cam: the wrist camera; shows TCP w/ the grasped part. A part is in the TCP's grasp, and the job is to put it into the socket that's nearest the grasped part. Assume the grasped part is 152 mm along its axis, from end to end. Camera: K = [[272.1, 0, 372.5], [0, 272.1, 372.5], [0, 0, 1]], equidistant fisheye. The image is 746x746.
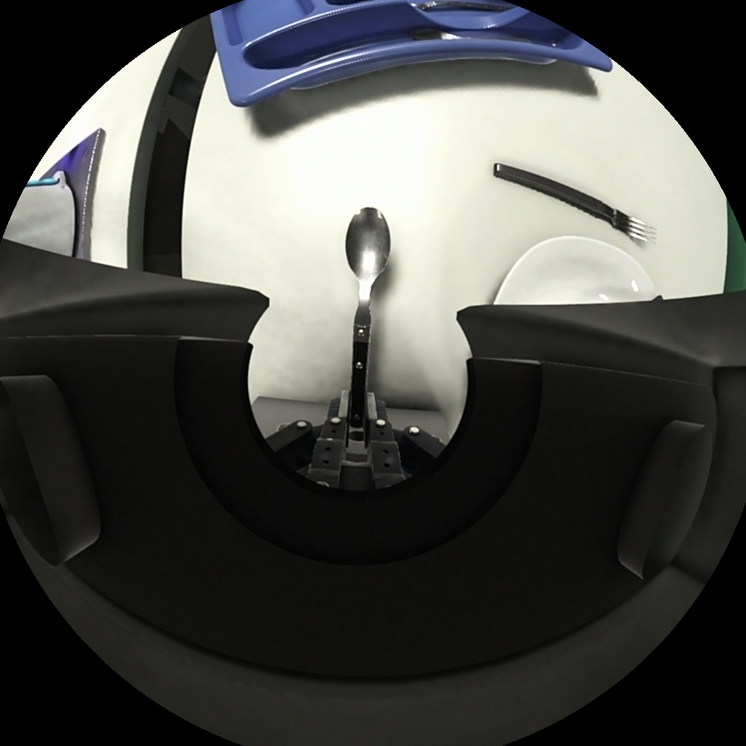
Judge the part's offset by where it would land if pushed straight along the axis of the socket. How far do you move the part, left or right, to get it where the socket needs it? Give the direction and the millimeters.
1.8 mm right
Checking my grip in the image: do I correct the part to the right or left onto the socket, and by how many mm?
Right, 1.8 mm
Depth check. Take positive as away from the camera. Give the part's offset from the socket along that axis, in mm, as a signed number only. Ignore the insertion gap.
-2.3
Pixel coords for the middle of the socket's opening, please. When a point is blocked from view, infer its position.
x=358, y=436
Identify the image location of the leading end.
x=356, y=427
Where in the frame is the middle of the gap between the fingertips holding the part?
x=357, y=404
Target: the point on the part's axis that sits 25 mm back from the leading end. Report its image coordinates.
x=357, y=398
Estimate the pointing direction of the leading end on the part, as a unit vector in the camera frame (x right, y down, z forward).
[-0.07, 0.91, 0.40]
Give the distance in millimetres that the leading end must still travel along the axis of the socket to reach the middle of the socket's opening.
9.5 mm
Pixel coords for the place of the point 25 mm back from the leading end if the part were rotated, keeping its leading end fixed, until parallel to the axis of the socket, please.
x=357, y=398
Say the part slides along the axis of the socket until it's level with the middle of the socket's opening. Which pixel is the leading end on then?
x=356, y=437
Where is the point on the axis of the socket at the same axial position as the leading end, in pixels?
x=358, y=426
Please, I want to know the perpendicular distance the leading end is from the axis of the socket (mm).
2.9
